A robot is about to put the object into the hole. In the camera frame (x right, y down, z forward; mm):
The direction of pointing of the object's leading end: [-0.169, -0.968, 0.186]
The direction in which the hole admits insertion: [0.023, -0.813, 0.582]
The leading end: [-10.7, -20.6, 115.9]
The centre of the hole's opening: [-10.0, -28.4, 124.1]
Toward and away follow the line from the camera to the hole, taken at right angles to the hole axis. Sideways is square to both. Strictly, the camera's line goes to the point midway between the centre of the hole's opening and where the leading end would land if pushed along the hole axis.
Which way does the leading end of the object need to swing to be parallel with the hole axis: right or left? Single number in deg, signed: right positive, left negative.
14
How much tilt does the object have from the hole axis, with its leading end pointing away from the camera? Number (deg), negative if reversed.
-23
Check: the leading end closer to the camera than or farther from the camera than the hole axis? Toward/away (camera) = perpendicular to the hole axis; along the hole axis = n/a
Closer
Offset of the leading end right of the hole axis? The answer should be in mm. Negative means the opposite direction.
-0.8
